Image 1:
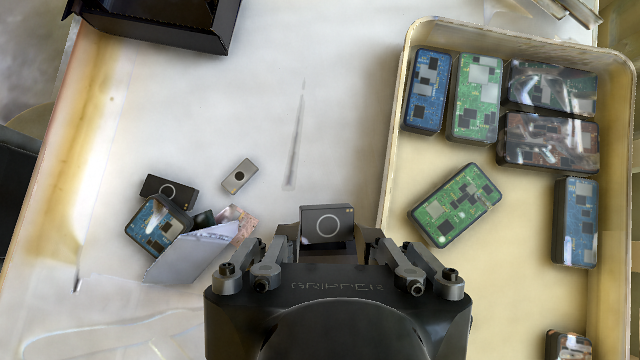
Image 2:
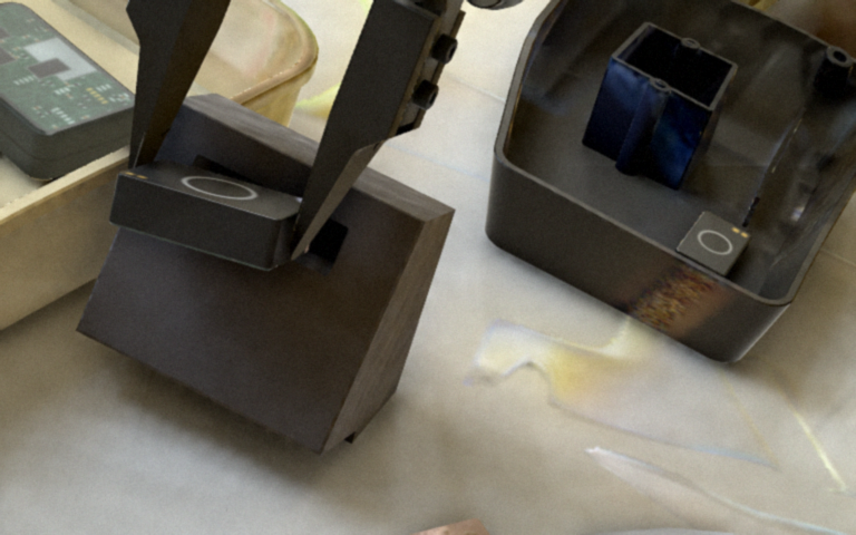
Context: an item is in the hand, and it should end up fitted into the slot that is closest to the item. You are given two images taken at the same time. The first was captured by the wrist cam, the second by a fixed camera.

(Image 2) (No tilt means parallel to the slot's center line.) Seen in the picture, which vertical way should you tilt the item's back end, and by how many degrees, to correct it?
Up, 2.3°
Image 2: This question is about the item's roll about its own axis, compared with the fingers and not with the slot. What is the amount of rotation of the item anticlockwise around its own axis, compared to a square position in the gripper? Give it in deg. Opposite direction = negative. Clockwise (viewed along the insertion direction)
10.7
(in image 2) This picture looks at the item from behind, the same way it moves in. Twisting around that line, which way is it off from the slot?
Counterclockwise.
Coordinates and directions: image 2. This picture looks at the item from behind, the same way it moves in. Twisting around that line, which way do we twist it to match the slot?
Clockwise.
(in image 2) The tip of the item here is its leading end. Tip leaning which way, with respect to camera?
Toward the camera.
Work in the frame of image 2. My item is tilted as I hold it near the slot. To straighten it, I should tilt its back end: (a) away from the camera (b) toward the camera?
b
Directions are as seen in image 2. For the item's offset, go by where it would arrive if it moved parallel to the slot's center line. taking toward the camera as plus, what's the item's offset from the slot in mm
-3.3 mm
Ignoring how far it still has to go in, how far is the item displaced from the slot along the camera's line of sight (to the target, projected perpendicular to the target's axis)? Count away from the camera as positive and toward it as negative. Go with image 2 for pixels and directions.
+3.3 mm
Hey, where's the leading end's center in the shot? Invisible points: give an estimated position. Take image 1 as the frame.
(326,239)
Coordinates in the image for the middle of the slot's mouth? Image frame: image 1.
(319,246)
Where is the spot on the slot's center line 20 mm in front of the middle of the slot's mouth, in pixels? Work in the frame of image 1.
(318,219)
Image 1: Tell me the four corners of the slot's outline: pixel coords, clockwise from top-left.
(293,243), (345,241), (346,249), (292,251)
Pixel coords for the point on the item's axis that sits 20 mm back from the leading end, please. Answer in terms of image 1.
(326,211)
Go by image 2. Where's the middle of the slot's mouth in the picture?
(262,215)
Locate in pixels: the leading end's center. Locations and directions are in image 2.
(235,204)
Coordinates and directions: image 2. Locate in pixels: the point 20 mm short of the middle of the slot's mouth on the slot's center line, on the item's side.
(232,224)
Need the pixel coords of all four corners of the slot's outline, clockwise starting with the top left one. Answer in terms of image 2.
(197,153), (349,228), (327,277), (176,202)
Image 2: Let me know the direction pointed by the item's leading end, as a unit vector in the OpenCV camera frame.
[0.28, -0.17, 0.94]
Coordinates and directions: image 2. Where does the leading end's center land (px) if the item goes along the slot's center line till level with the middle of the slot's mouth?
(243,202)
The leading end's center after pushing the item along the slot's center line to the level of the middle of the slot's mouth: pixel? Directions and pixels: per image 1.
(326,246)
